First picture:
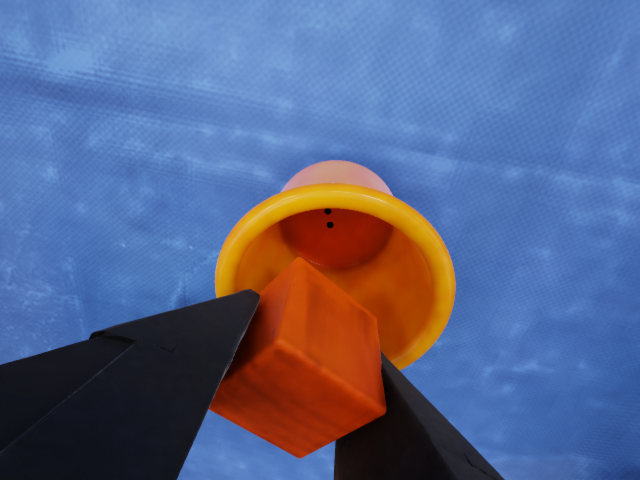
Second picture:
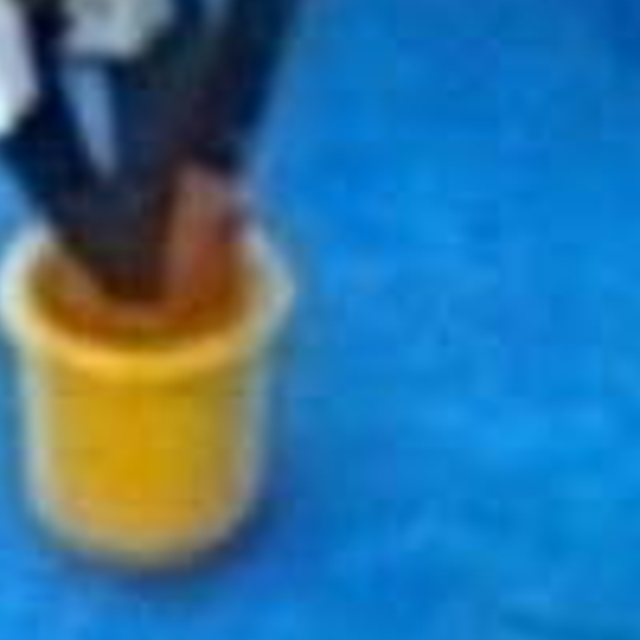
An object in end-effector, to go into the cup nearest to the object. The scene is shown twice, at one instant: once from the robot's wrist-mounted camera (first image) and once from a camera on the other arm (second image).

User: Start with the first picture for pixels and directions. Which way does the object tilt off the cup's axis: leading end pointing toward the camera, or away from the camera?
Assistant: Toward
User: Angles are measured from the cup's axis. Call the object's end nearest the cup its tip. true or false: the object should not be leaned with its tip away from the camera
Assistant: false
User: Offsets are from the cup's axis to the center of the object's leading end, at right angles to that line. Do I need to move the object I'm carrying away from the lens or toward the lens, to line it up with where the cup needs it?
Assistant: I need to move it toward the lens.
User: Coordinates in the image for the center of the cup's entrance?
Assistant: (333, 303)
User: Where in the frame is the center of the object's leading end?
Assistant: (306, 313)
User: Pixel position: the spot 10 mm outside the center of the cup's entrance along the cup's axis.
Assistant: (331, 331)
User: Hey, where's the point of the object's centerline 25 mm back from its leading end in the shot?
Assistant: (290, 409)
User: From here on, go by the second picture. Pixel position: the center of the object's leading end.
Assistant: (158, 295)
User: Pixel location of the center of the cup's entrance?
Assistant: (144, 281)
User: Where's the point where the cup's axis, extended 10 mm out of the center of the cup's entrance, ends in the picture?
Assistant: (144, 243)
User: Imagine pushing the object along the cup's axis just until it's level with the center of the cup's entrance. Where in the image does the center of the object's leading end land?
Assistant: (158, 300)
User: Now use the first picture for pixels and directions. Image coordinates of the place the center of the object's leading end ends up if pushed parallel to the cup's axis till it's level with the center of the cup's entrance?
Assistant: (306, 310)
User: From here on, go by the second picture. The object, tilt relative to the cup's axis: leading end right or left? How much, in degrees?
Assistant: Left, 4 degrees
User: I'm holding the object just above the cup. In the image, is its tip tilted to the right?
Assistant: No
